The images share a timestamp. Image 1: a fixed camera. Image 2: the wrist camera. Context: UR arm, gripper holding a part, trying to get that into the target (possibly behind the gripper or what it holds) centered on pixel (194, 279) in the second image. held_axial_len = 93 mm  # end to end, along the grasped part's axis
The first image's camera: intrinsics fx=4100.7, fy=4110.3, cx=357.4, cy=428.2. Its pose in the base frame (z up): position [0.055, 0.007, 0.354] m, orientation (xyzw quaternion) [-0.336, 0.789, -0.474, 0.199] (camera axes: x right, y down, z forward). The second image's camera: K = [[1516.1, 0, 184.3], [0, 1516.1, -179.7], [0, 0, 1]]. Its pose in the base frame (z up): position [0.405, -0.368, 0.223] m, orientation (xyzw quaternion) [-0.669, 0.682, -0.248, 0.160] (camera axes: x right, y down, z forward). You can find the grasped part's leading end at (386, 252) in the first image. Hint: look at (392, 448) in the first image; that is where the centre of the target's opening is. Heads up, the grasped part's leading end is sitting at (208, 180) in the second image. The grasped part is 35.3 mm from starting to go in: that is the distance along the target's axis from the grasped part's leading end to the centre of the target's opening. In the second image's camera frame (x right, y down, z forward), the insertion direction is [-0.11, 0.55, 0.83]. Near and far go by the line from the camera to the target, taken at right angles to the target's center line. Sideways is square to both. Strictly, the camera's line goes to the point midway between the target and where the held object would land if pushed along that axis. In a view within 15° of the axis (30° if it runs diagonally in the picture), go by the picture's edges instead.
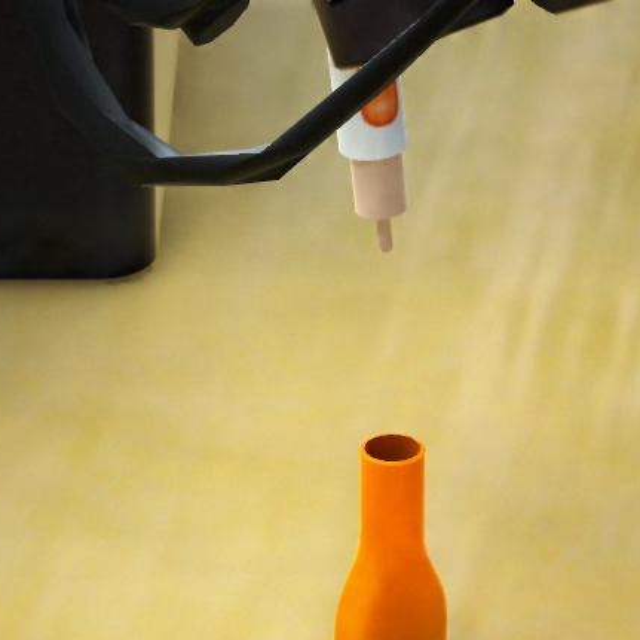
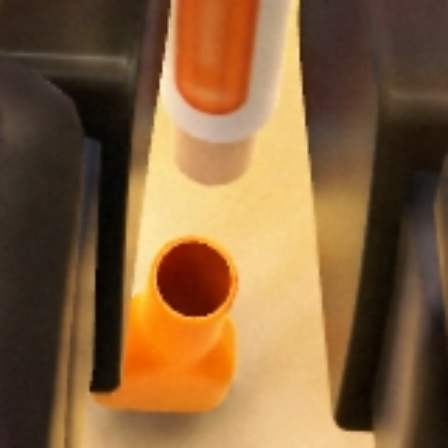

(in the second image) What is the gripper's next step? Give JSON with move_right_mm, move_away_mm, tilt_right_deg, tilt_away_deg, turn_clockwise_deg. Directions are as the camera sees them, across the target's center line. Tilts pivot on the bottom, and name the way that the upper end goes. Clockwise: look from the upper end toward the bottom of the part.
{"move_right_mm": 2.2, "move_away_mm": 2.2, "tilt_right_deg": 5, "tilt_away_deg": -2, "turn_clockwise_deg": 0}
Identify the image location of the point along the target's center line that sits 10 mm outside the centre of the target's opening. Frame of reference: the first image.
(393, 391)
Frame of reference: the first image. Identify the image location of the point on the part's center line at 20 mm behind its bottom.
(374, 132)
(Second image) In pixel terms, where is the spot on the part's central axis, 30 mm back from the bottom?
(229, 22)
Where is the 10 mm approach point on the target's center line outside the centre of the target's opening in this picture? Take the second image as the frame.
(204, 251)
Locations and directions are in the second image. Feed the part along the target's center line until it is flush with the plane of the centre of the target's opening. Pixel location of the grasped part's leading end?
(170, 289)
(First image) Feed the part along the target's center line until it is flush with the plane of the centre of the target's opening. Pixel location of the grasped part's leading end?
(384, 456)
